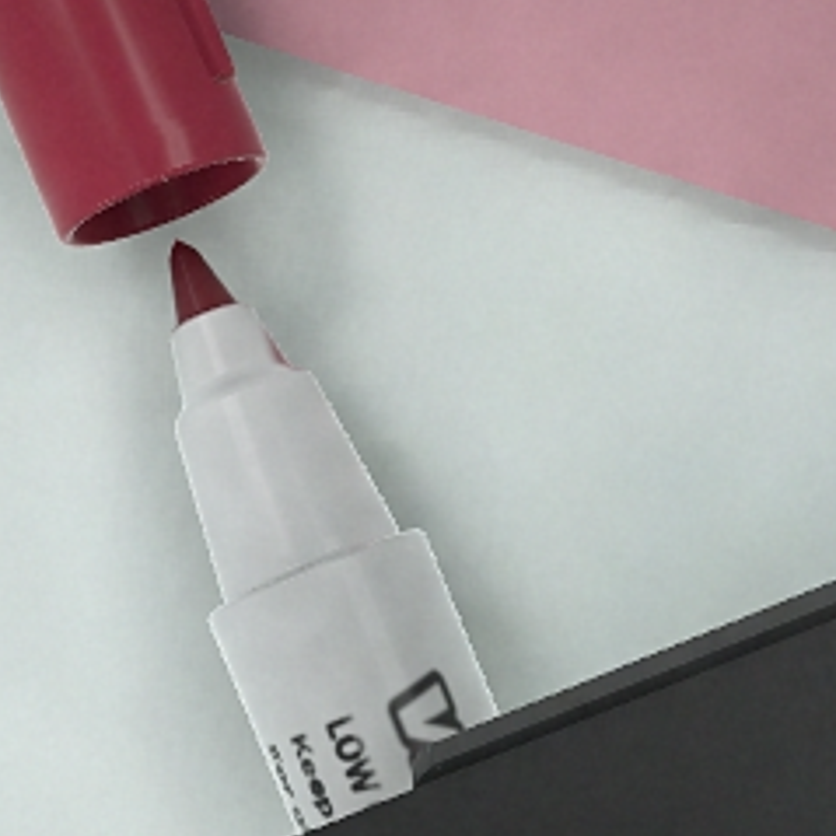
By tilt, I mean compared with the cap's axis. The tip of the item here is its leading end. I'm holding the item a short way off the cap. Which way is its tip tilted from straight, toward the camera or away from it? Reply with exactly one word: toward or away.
away
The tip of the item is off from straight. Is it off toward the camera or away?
away
